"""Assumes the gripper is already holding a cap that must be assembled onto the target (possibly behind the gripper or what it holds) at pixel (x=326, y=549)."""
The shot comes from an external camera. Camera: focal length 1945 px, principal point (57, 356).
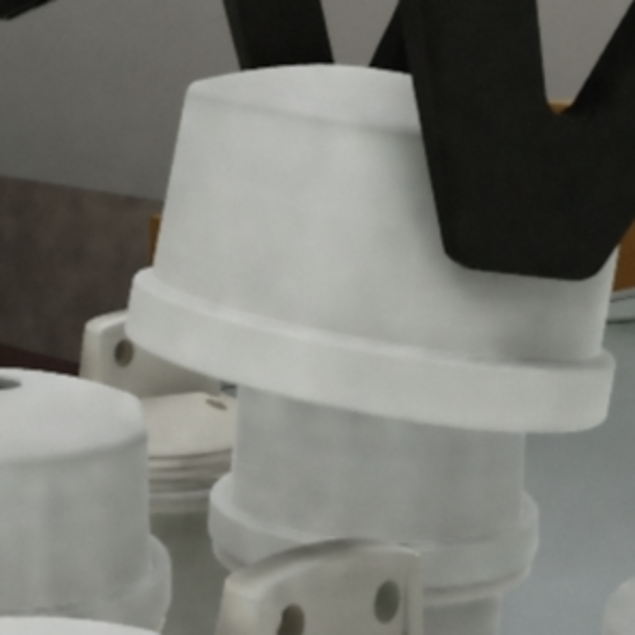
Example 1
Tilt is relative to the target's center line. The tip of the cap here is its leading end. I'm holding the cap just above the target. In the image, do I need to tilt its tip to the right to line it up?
Yes
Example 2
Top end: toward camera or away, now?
away
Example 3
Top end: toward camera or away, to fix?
toward
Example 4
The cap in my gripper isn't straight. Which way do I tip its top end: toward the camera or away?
Toward the camera.
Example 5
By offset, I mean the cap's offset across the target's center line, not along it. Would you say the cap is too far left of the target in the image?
No
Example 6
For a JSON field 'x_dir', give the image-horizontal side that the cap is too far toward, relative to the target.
right
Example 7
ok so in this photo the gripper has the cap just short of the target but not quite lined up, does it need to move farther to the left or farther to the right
farther to the left
